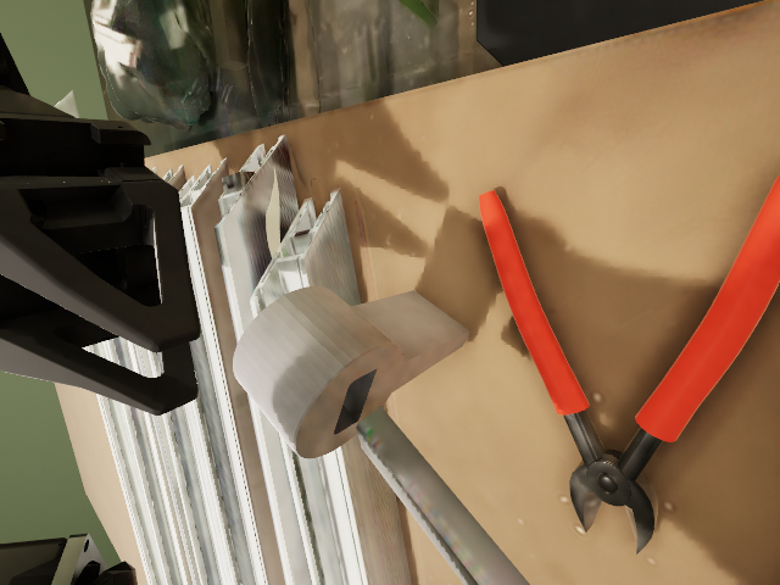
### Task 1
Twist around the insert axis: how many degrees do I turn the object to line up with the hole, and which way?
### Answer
27°, clockwise
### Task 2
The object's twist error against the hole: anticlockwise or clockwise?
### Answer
The twist error is anticlockwise.
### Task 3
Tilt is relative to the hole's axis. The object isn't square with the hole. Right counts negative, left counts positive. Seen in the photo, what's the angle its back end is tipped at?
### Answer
5°
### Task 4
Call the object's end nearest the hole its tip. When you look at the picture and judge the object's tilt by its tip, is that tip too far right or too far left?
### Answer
The tip is too far right.
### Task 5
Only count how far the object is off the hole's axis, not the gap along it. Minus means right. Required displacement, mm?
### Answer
-2 mm
